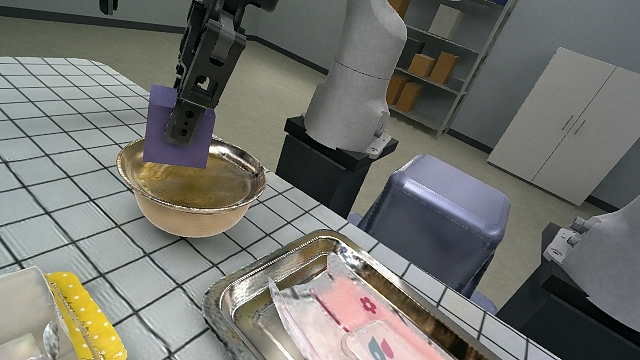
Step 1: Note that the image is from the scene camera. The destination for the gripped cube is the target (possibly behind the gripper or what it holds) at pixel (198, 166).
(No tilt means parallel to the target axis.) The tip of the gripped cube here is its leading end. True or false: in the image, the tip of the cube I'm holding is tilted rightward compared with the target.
False
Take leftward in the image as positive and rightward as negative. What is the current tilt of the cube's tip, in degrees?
2°
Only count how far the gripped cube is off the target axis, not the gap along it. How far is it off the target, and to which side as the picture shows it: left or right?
22.6 mm to the left
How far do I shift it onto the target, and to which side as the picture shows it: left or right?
22.6 mm to the right
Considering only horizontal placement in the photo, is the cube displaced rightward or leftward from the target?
It's displaced leftward.
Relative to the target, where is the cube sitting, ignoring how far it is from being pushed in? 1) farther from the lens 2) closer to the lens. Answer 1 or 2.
2
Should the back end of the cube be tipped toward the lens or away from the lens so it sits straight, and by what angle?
Toward the lens, 3°
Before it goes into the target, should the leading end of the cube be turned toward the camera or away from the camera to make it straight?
away
